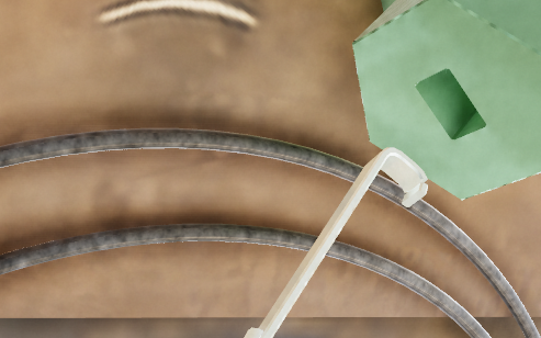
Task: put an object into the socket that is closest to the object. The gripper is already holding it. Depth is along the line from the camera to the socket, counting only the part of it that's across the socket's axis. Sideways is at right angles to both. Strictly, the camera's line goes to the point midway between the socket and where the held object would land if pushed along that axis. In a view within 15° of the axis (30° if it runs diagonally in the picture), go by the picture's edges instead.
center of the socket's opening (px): (450, 105)
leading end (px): (403, 166)
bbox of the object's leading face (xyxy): [376, 142, 431, 188]
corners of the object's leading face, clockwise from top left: (376, 158), (393, 142), (431, 174), (412, 188)
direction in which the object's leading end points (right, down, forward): [0.48, -0.69, 0.55]
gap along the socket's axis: 3.2 cm
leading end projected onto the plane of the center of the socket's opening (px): (455, 101)
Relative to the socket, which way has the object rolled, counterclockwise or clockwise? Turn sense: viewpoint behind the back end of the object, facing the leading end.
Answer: counterclockwise
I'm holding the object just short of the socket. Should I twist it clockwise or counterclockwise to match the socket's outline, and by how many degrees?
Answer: Clockwise, 13 degrees.
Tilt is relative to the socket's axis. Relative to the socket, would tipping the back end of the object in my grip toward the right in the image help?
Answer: No
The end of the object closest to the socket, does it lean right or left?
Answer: It leans left.
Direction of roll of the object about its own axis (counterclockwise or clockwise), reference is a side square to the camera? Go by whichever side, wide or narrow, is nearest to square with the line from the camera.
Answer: clockwise
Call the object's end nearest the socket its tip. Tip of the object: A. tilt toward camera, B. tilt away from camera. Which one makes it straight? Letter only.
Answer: B
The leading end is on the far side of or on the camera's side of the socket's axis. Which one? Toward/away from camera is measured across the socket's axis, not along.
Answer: camera's side
